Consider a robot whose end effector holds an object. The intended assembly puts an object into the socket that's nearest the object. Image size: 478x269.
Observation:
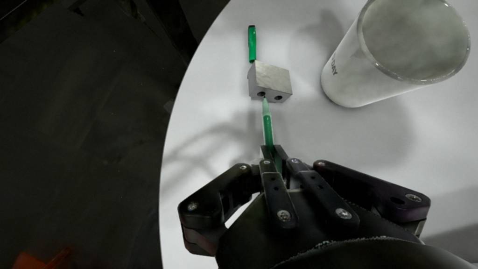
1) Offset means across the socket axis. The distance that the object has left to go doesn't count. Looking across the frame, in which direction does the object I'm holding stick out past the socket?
To the right.
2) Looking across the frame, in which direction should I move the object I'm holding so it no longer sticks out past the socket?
To the left.
